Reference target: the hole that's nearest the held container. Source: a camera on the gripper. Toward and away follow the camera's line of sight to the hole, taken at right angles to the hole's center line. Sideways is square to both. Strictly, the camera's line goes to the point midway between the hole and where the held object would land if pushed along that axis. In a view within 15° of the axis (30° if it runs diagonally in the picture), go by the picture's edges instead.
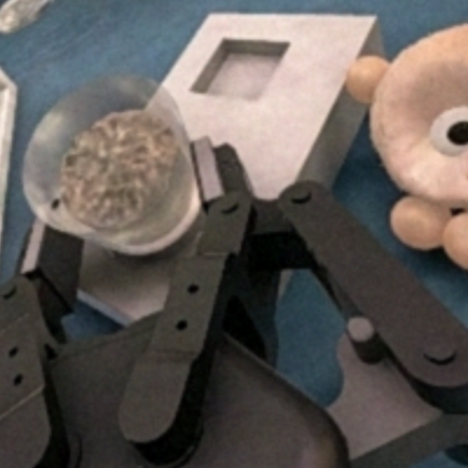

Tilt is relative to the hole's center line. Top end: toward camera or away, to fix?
away
